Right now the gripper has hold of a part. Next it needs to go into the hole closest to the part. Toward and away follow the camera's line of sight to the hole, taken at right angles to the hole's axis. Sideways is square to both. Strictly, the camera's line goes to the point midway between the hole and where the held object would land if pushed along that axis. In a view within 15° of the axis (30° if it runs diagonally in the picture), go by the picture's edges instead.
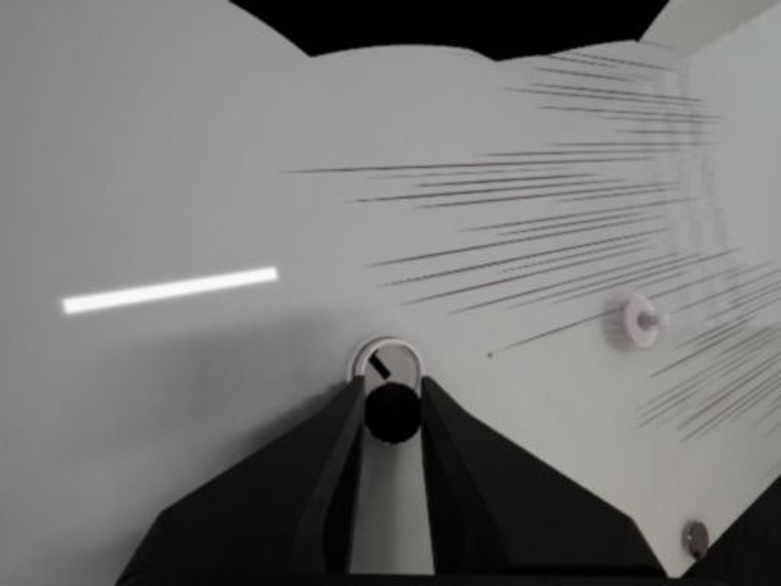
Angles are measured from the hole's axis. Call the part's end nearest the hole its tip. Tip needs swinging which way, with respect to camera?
Toward the camera.
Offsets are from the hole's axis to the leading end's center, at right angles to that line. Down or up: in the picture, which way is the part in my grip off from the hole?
down
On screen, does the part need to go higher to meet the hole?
Yes
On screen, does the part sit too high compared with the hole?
No
